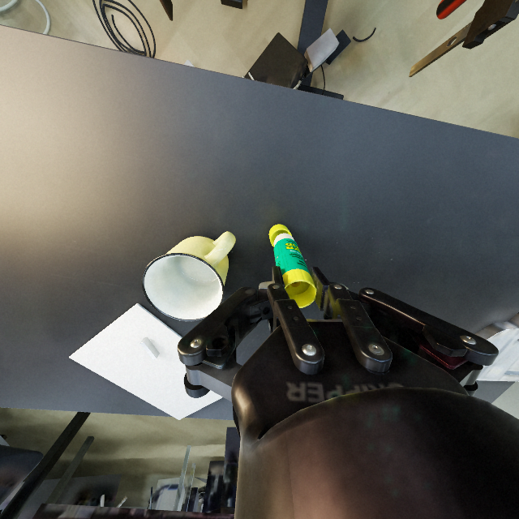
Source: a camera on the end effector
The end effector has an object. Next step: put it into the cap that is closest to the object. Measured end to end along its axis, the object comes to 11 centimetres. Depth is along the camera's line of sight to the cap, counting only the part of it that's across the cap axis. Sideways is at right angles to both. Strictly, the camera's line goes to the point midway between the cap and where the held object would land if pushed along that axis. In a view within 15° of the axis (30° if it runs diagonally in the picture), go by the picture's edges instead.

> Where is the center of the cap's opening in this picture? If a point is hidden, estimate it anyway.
(281,239)

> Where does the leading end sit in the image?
(283,241)

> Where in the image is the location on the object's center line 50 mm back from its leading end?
(288,259)

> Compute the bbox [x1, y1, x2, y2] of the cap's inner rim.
[271, 229, 291, 248]

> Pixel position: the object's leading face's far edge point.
(287,249)

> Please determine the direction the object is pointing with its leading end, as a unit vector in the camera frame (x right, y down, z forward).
[0.00, -0.48, 0.88]

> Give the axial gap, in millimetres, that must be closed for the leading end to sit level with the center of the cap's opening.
Unclear at this size: roughly 0 to 19 mm. A closer look would settle it.

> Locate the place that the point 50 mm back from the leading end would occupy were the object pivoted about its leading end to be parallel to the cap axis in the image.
(290,256)

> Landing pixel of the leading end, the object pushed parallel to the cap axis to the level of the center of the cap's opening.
(282,239)

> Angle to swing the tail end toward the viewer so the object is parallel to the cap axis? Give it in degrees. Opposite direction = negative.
4

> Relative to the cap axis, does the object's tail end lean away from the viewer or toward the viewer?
away

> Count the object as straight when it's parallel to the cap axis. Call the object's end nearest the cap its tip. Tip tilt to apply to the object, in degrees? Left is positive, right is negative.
+4°

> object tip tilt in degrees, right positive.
4

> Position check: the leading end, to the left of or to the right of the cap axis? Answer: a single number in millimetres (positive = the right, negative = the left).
1.6
